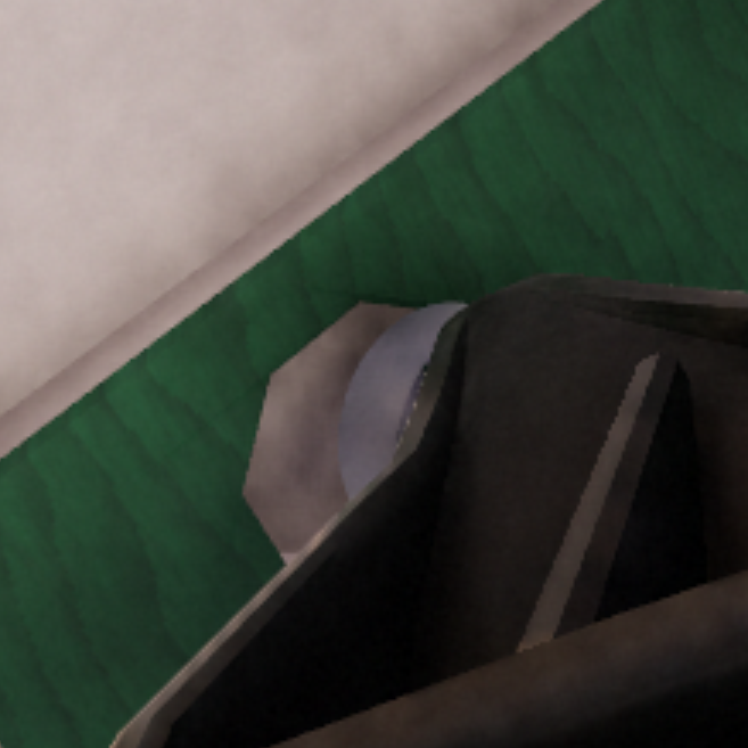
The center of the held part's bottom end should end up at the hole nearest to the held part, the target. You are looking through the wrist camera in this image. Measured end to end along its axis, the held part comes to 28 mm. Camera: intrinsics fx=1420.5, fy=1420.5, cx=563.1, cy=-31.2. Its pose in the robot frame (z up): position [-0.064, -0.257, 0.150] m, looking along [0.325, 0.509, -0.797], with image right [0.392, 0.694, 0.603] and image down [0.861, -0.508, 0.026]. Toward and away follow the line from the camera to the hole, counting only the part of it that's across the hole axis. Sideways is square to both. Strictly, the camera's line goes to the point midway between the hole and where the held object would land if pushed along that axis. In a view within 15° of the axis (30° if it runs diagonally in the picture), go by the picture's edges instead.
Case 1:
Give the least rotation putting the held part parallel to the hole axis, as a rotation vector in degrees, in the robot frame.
[6, 4, 0]

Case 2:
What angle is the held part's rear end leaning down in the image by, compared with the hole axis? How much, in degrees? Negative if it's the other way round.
-7

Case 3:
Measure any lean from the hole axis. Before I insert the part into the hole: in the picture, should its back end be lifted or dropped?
Dropped

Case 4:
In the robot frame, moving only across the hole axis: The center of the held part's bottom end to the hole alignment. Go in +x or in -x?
-x

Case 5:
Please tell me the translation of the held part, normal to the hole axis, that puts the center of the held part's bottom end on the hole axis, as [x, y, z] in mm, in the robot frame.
[-1.3, -5.8, 0.0]

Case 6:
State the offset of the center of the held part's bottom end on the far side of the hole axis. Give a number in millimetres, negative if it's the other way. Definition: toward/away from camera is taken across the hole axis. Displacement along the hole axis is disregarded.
4

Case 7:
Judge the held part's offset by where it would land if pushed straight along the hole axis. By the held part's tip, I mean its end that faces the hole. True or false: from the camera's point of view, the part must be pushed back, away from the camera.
False

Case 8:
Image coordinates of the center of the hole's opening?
[381, 444]

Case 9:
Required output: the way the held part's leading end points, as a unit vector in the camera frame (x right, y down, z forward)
[-0.64, 0.08, 0.77]

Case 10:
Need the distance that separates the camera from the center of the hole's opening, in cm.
16.2 cm

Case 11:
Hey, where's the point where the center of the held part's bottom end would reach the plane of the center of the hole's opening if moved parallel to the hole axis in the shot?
[426, 417]
